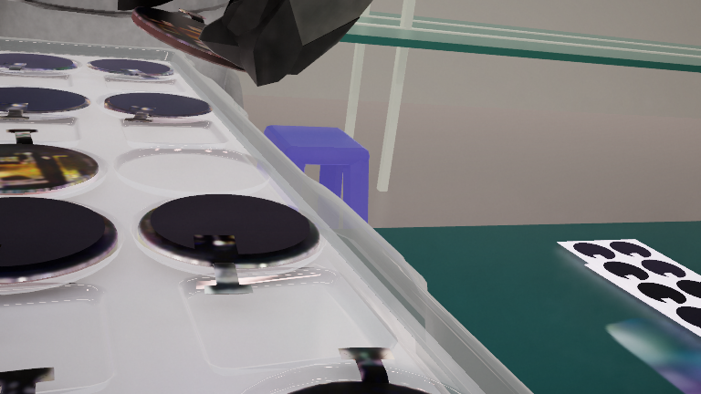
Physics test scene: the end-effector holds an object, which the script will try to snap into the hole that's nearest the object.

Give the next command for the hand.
Tilt the object's rear end 16° left and 3° farther from the camera, pivoting on its bottom. Shift the object 13.8 mm closer to the camera. Then guide it straight in.
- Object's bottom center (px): [202, 44]
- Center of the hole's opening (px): [194, 166]
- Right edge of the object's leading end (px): [268, 70]
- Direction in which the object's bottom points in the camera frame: [-0.40, 0.87, 0.30]
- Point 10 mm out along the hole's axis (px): [195, 136]
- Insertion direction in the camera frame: [-0.12, 0.94, 0.32]
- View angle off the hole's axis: 73°
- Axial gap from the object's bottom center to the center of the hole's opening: 36.9 mm
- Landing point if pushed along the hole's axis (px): [196, 154]
